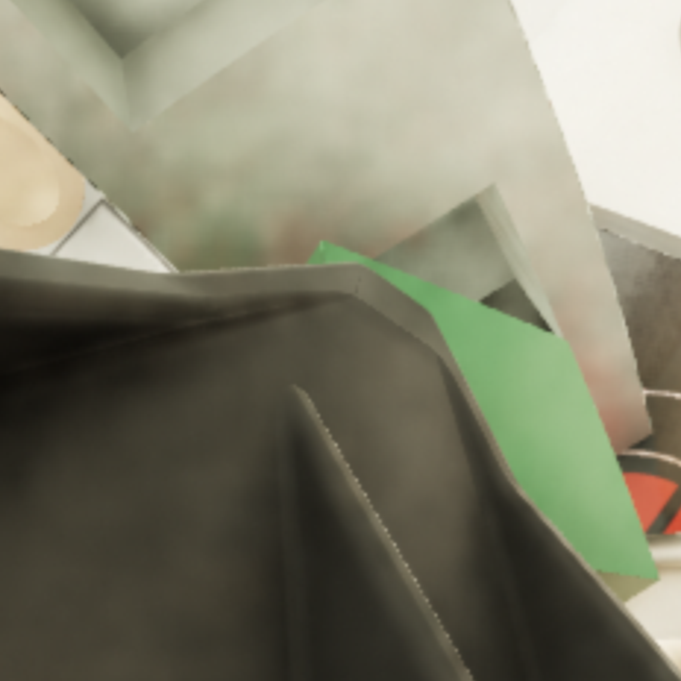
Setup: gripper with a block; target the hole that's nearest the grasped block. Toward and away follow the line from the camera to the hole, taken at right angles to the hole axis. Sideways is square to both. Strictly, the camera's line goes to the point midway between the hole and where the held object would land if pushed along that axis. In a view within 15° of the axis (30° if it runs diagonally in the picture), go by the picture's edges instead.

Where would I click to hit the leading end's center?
(399, 363)

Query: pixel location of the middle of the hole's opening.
(451, 337)

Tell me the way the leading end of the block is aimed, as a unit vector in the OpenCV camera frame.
[-0.03, -0.69, 0.73]

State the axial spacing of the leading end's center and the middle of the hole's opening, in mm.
8

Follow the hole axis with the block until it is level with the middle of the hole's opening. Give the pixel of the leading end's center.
(379, 322)

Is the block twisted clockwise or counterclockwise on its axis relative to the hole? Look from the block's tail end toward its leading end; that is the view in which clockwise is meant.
counterclockwise

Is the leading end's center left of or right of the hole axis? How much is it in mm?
8 mm left

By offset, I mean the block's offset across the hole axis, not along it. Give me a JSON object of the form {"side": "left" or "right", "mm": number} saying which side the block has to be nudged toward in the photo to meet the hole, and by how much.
{"side": "right", "mm": 8}

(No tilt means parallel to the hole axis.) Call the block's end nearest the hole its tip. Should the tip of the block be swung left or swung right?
It should be swung left.

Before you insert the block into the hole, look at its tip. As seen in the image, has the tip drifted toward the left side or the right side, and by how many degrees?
The right side, 10 degrees

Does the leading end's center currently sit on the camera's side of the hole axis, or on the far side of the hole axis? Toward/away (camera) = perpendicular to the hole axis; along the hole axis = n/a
camera's side
